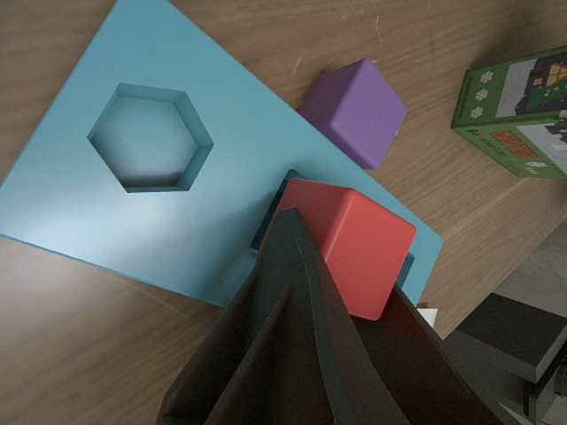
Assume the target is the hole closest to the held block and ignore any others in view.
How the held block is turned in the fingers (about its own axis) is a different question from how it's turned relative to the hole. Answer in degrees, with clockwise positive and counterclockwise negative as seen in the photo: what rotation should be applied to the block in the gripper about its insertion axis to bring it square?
+2°
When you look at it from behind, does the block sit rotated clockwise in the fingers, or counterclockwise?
counterclockwise
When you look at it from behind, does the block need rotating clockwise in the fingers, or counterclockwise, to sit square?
clockwise
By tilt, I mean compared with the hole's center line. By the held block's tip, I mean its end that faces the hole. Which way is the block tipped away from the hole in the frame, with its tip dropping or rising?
rising
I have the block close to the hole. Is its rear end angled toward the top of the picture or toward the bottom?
Bottom
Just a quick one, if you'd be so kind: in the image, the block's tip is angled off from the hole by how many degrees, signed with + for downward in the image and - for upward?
-3°
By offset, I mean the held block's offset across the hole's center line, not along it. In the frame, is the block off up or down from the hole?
down
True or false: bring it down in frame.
False
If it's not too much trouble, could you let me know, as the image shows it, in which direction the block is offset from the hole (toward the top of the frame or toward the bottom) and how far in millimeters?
Toward the bottom of the frame, 3 mm
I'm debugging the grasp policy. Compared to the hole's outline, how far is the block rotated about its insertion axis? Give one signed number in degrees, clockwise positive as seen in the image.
-5°
